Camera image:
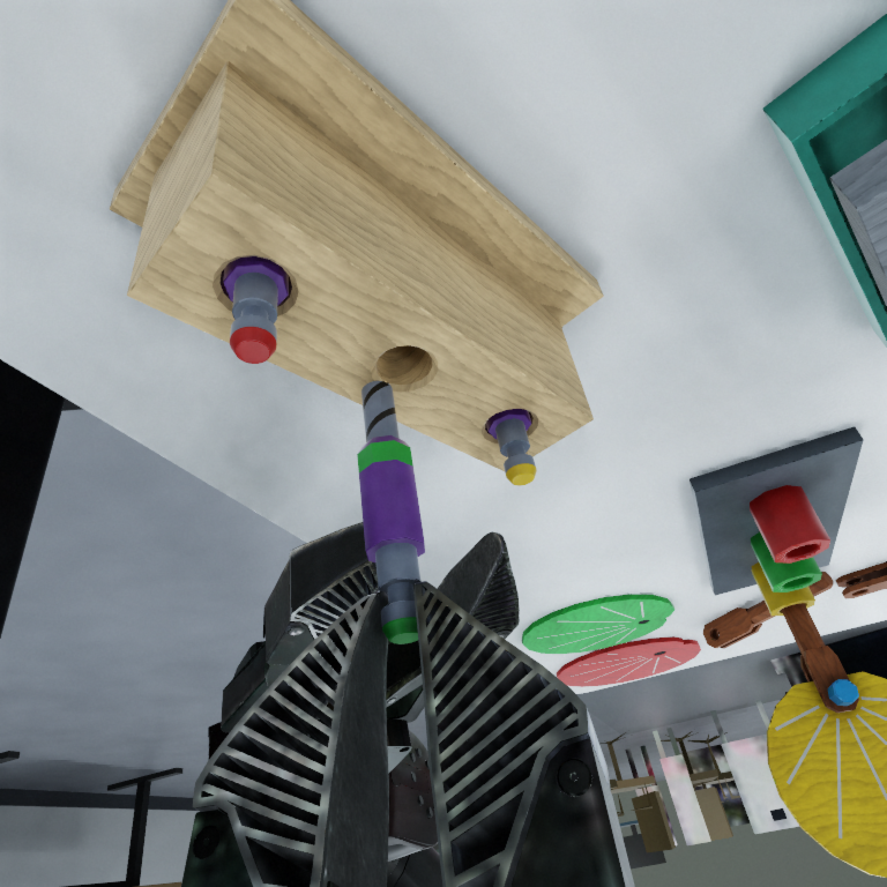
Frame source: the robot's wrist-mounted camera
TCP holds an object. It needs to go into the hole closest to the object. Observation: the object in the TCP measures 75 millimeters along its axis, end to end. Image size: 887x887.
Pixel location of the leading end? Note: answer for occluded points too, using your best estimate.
[376, 383]
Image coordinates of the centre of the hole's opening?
[404, 369]
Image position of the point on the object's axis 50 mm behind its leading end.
[394, 537]
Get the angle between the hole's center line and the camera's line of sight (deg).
48 degrees
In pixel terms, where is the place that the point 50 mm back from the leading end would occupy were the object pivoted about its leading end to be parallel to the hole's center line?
[391, 538]
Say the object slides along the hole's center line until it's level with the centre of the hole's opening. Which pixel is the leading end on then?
[375, 379]
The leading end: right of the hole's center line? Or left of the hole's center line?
left
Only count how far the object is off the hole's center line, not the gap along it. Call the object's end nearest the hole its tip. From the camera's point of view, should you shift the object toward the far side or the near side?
The near side
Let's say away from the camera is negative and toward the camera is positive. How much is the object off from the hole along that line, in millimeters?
-2.9 mm
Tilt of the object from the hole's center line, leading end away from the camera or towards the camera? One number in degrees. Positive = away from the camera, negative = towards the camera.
0
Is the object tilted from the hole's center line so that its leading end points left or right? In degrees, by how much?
left, 1 degree
